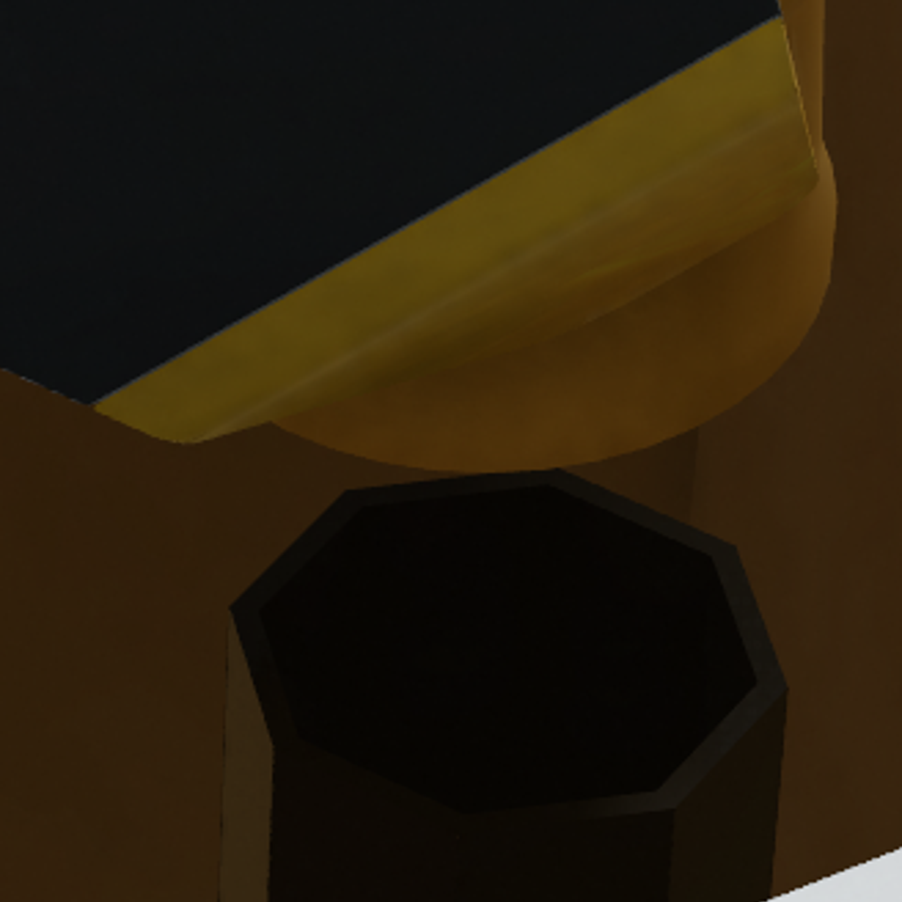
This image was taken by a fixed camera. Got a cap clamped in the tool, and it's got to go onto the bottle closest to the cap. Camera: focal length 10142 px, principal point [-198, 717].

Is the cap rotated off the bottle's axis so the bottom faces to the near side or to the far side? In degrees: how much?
1° to the far side

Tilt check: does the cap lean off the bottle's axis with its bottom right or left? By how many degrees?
3° right

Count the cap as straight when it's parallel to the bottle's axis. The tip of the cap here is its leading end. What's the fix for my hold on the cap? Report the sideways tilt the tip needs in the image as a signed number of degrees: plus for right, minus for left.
-3°

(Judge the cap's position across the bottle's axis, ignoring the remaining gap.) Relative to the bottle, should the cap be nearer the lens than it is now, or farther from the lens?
Nearer

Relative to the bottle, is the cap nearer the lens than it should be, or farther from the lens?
Farther

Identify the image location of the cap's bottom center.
[492, 249]

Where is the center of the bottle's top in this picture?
[508, 646]

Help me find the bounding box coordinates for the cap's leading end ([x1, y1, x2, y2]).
[152, 36, 831, 472]

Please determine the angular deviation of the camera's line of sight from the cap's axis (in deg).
50
